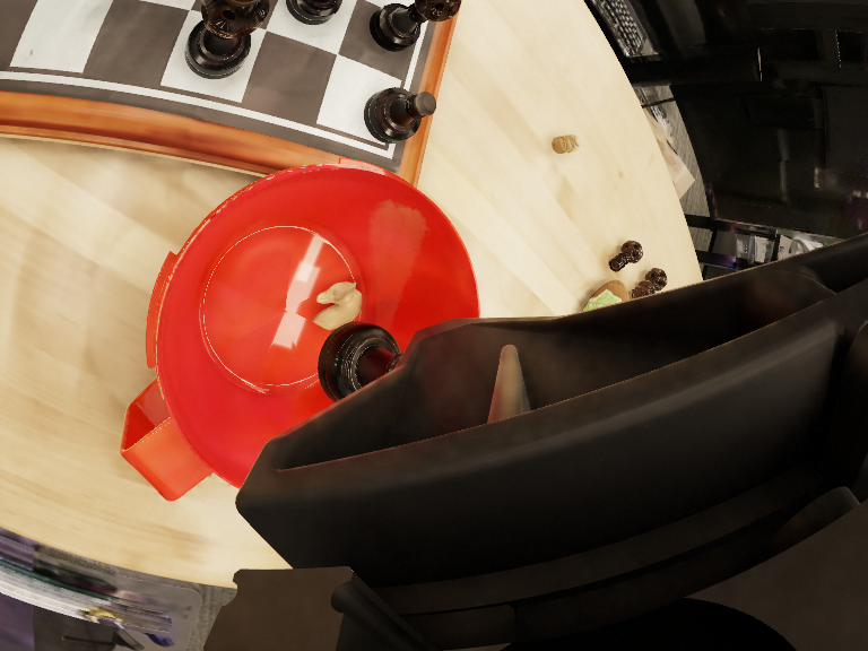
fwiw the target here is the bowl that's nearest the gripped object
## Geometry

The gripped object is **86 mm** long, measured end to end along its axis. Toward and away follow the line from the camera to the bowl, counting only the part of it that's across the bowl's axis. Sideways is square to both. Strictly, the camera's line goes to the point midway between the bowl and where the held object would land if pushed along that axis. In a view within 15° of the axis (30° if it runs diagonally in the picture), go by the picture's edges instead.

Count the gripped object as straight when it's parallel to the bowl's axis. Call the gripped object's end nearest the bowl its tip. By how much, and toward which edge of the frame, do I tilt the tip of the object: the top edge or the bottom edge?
13° toward the top edge
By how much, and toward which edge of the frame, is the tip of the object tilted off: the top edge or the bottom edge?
13° toward the bottom edge
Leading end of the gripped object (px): (355, 364)
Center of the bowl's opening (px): (345, 352)
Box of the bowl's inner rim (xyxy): [161, 169, 478, 501]
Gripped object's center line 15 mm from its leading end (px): (380, 370)
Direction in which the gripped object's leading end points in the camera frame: [-0.69, -0.04, 0.72]
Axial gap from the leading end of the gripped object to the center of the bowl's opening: 10.8 mm
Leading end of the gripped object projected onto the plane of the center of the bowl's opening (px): (343, 355)
